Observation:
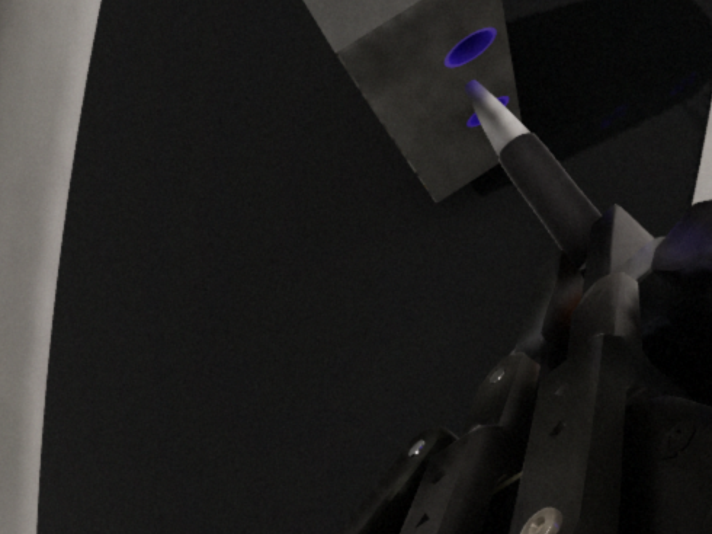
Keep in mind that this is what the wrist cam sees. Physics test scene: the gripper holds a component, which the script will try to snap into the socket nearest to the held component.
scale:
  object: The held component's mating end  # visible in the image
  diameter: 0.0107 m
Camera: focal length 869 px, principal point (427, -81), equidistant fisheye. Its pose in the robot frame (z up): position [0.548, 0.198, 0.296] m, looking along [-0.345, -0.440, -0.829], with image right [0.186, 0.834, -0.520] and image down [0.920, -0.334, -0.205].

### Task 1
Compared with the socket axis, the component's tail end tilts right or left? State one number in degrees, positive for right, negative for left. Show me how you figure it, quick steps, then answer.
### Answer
Leading end at (470, 84)
30 mm back along its center line: (544, 183)
If it were straight, that would be at (542, 188)
The difference has a component of 3.9 px right
At about 4.55 px/mm, that's 3.9 / 4.55 = 0.9 mm
Its tail end leans asin(0.9 / 30) = 2° that way, so its leading end points left
Answer: +2

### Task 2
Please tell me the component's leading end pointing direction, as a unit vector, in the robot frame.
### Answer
[-0.88, -0.47, -0.08]

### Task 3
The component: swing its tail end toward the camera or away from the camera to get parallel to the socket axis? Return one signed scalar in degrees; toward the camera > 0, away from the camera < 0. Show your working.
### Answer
If it were straight, the component would be seen about 71° from end-on
It's seen about 65° from end-on
Its tail end leans 71 - 65 = 6° toward the camera, so its leading end points away from the camera
Answer: -6

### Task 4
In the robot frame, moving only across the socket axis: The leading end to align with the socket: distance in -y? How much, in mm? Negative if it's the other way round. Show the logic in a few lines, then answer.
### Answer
Move right ≈ 5.0 mm, along [-0.39, 0.85, -0.36]
Move away from the camera ≈ -2.4 mm, along [0.15, -0.32, -0.93]
y: 5.0 × 0.85 + -2.4 × -0.32 = 5.0 mm
Answer: -5.0

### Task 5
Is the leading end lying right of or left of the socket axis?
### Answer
left

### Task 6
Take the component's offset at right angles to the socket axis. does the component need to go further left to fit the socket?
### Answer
no

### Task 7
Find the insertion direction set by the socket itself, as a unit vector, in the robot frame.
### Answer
[-0.91, -0.42, 0.00]

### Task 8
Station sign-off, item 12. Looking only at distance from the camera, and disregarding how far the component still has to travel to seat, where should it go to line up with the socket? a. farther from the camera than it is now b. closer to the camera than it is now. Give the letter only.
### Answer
b

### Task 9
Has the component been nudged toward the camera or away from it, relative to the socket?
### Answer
Away from it

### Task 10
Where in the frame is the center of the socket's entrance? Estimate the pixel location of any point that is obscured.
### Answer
(470, 47)

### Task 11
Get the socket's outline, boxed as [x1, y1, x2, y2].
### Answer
[448, 30, 492, 64]

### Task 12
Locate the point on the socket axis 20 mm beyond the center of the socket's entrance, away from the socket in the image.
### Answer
(518, 114)

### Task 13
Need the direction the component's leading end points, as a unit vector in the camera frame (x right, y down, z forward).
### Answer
[-0.51, -0.63, 0.58]

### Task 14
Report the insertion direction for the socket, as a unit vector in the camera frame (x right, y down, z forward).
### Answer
[-0.52, -0.70, 0.50]

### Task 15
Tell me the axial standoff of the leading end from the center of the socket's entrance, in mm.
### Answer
6.6 mm

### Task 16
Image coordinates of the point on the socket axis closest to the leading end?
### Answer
(486, 69)

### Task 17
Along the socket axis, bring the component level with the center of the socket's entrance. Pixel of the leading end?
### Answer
(455, 63)
